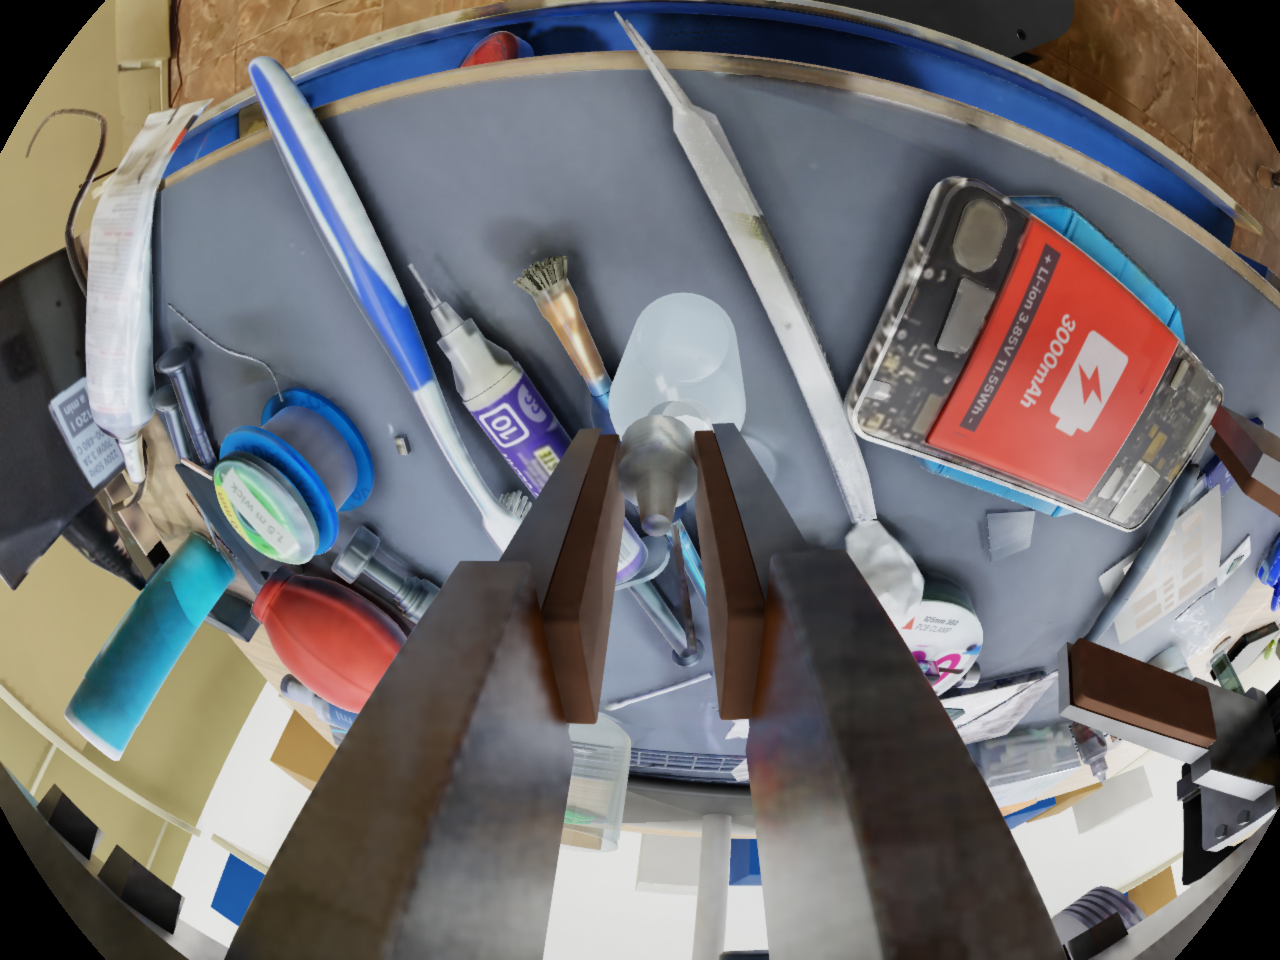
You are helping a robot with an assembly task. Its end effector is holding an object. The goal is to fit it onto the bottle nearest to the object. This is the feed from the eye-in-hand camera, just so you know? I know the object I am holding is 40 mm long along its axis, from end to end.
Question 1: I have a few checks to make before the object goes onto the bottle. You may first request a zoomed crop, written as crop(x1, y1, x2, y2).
crop(500, 300, 750, 550)
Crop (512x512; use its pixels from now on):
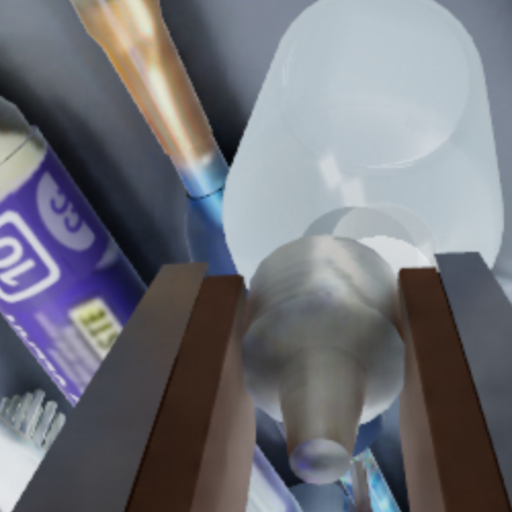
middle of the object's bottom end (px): (324, 302)
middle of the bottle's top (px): (380, 285)
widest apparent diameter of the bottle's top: 113 px
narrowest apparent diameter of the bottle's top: 95 px
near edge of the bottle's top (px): (386, 235)
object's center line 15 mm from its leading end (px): (321, 417)
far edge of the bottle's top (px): (375, 331)
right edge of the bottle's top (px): (437, 290)
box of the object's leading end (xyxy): [247, 235, 401, 365]
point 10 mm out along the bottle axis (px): (376, 353)
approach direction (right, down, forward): [0.11, -0.60, 0.79]
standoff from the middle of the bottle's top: 3.3 mm
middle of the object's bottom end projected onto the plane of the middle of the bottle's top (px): (327, 281)
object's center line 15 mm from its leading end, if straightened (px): (308, 417)
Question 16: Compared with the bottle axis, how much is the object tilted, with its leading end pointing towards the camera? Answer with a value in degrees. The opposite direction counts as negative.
-0.6
